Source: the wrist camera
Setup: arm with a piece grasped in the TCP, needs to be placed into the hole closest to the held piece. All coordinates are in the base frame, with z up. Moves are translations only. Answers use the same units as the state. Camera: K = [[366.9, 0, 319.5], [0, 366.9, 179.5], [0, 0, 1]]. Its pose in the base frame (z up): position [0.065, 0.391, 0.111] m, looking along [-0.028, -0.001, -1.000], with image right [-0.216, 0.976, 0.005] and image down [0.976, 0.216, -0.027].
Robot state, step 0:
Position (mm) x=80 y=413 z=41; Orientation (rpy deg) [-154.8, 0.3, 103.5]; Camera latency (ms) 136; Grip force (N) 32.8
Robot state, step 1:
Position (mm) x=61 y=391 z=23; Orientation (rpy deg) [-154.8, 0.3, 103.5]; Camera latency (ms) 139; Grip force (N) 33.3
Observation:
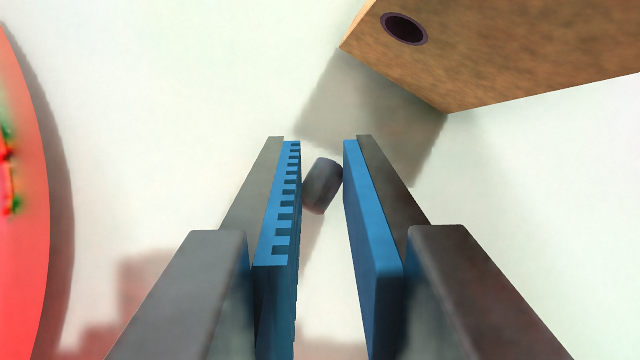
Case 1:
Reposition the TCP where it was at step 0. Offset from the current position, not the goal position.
x=19 y=22 z=18

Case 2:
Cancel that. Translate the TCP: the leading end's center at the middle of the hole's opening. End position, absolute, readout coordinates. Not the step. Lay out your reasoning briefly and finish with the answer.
Now at x=61 y=391 z=23
Move by x=-34 y=9 z=6
x: 61 - 34 = 27
y: 391 + 9 = 400
z: 23 + 6 = 29
Answer: x=27 y=400 z=29

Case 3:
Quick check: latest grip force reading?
33.3 N

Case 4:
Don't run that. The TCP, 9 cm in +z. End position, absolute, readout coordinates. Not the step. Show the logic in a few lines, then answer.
Now at x=61 y=391 z=23
Move by x=0 y=0 z=90
x: 61 + 0 = 61
y: 391 + 0 = 391
z: 23 + 90 = 113
Answer: x=61 y=391 z=113
